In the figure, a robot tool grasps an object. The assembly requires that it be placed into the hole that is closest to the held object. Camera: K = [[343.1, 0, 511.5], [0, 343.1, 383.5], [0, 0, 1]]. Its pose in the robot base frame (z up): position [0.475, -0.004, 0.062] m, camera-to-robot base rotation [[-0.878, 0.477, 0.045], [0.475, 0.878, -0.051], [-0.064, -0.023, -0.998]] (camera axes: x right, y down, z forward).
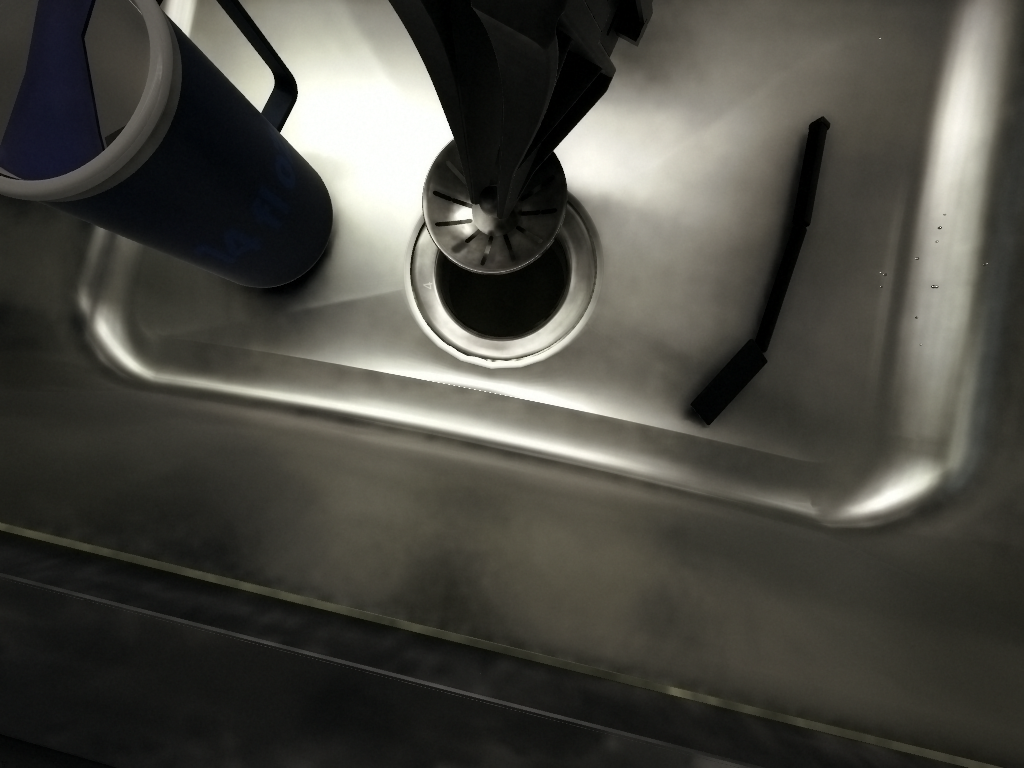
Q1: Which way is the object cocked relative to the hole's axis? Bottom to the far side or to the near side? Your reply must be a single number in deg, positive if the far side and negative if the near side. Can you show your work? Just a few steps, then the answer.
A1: If it were straight, the object would be seen about 28° from end-on
It's seen about 25° from end-on
Its top leans 28 - 25 = 3° to the near side, so its bottom points to the far side
Final answer: 3

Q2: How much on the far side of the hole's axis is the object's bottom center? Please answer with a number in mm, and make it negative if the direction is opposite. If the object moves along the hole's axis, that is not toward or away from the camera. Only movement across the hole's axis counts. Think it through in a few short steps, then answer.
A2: Bottom at [497, 212], hole at [501, 268]
Gap along the axis ≈ 5.8 mm
Pushed straight in, it lands at [498, 217]
Its miss has a component of 50.0 px to the far side
Scale that way ≈ 1.57 px/mm
Offset = 50.0 / 1.57 = 31.8 mm
Final answer: 31.8

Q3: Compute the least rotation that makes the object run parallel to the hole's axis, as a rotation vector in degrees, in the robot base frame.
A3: [2, -4, 0]

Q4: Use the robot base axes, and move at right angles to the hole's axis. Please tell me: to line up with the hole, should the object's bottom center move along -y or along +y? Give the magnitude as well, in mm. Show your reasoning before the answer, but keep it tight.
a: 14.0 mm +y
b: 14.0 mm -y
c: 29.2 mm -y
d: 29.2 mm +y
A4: Move right ≈ -4.8 mm, along [-0.96, 0.27, 0.00]
Move to the far side ≈ -31.8 mm, along [-0.27, -0.96, 0.00]
y: -4.8 × 0.27 + -31.8 × -0.96 = 29.2 mm
Final answer: d

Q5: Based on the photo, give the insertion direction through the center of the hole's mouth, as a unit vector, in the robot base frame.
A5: [0.00, 0.00, -1.00]

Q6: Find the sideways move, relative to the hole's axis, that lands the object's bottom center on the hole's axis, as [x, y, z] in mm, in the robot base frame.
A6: [13.3, 29.3, 0.0]
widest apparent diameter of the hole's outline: 194 px
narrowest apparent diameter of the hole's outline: 188 px
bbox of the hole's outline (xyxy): [407, 173, 599, 363]
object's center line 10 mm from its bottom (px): [494, 204]
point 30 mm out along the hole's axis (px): [496, 247]
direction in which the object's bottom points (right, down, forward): [0.10, -0.04, 0.99]
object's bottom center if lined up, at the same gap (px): [500, 264]
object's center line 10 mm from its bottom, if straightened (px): [495, 203]
